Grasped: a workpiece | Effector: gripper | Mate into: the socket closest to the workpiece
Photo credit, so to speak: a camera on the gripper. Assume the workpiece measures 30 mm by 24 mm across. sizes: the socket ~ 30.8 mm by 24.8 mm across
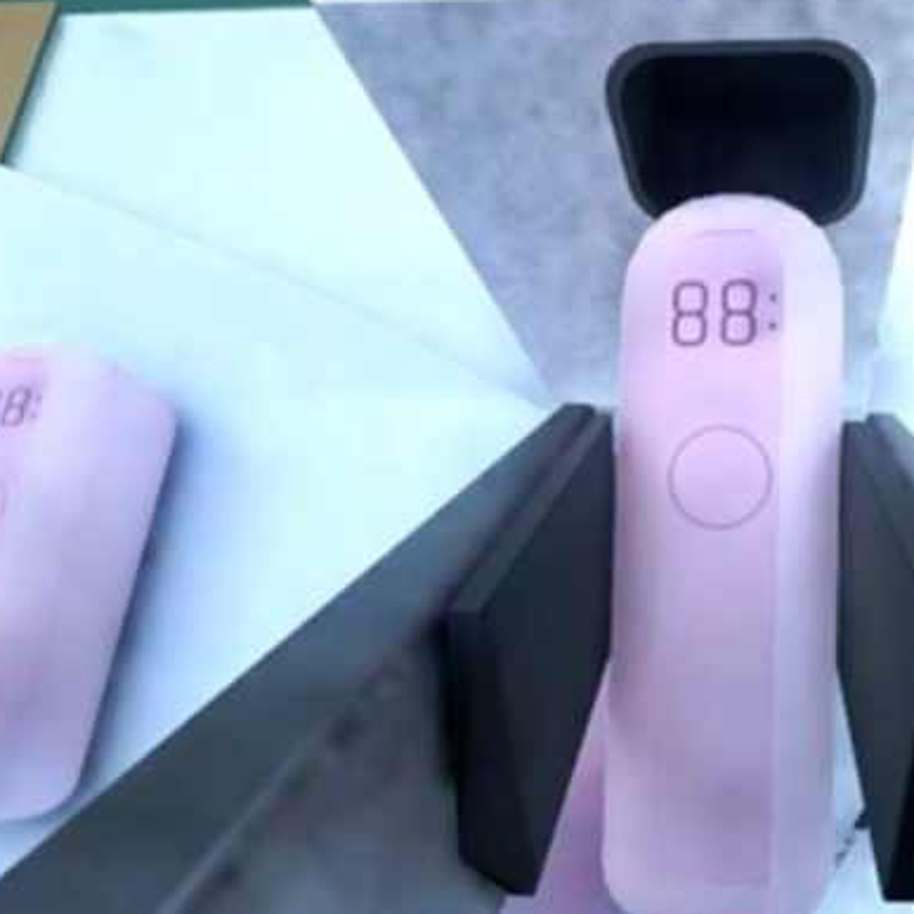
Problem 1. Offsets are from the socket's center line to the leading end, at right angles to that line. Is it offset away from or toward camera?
Away
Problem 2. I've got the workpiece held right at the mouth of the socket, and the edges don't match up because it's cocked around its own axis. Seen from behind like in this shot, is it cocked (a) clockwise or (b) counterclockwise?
b
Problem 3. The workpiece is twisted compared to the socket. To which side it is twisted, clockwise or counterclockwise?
Counterclockwise
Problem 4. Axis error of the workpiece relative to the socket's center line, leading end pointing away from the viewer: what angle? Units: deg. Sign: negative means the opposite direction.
-12.1
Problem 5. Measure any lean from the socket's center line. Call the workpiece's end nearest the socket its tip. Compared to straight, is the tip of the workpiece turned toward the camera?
Yes
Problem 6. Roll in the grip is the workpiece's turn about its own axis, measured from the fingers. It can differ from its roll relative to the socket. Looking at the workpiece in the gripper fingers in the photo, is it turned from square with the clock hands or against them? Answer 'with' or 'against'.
against
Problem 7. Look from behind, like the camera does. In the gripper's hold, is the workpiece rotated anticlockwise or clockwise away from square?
It's rotated anticlockwise by 7.3 degrees.
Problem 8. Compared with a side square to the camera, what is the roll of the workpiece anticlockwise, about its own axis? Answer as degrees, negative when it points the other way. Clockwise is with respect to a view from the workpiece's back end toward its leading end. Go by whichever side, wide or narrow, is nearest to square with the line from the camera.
8.1
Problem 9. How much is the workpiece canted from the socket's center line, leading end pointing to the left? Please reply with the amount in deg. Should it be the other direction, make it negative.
1.4
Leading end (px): (739, 227)
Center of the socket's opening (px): (743, 148)
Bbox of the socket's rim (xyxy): [621, 52, 860, 221]
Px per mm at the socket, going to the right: 7.3
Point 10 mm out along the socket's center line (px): (740, 207)
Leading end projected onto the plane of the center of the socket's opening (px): (741, 195)
